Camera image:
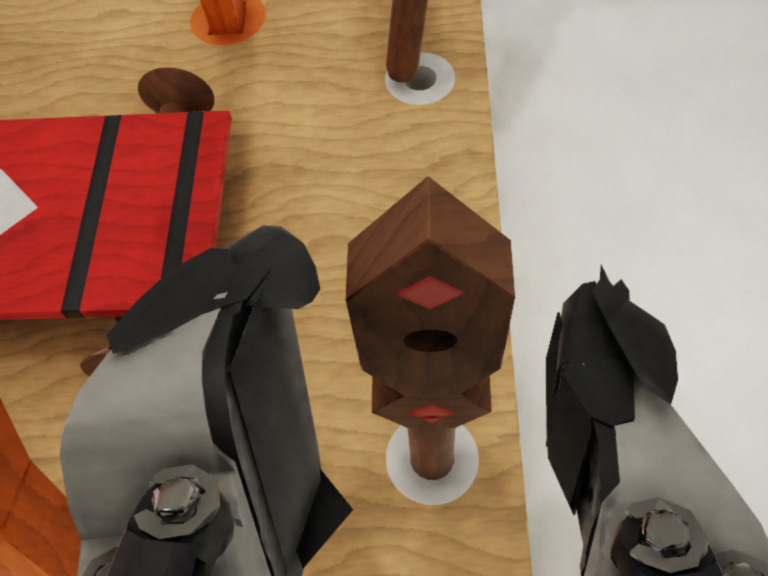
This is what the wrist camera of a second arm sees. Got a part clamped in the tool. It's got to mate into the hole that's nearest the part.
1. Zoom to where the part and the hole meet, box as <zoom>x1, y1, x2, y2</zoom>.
<zoom>330, 0, 480, 150</zoom>
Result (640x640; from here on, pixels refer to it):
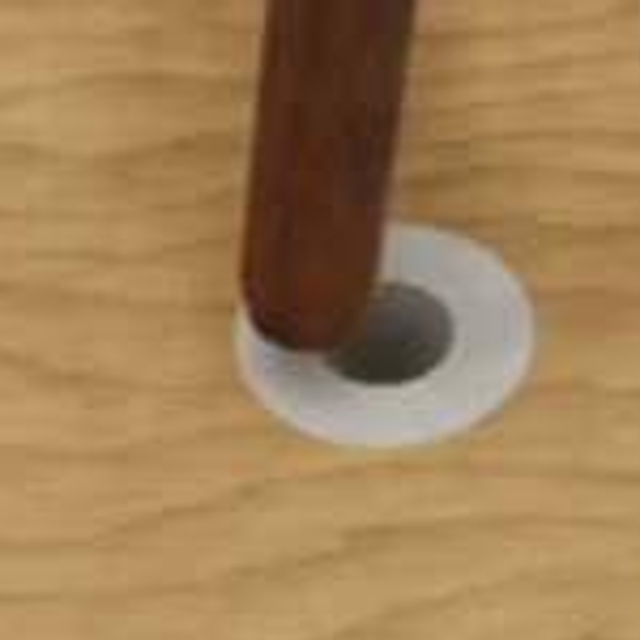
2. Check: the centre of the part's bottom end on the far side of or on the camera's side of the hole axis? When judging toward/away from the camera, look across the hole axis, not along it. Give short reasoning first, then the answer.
Leading end at x=302, y=318, hole at x=384, y=332
Gap along the axis ≈ 3.5 mm
Pushed straight in, it lands at x=304, y=350
Its miss has a component of 13.5 px towards the camera
Scale that way ≈ 9.3 px/mm
Offset = 13.5 / 9.3 = 1.5 mm
So: camera's side
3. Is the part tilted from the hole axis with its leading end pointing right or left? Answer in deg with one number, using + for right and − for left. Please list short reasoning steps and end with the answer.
Leading end at x=302, y=318
20 mm back along its center line: x=329, y=100
If it were straight, that would be at x=292, y=122
The difference has a component of 38.2 px right
At about 13.53 px/mm, that's 38.2 / 13.53 = 2.8 mm
Its upper end leans asin(2.8 / 20) = 8° that way, so its leading end points left
So: -8
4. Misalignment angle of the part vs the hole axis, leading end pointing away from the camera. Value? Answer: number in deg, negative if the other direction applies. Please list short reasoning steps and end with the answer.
If it were straight, the part would be seen about 44° from end-on
It's seen about 52° from end-on
Its upper end leans 52 - 44 = 8° away from the camera, so its leading end points towards the camera
So: -8
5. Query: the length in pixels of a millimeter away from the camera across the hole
9.3
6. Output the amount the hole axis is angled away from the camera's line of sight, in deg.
44 degrees
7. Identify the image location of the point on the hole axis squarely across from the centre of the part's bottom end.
x=383, y=301
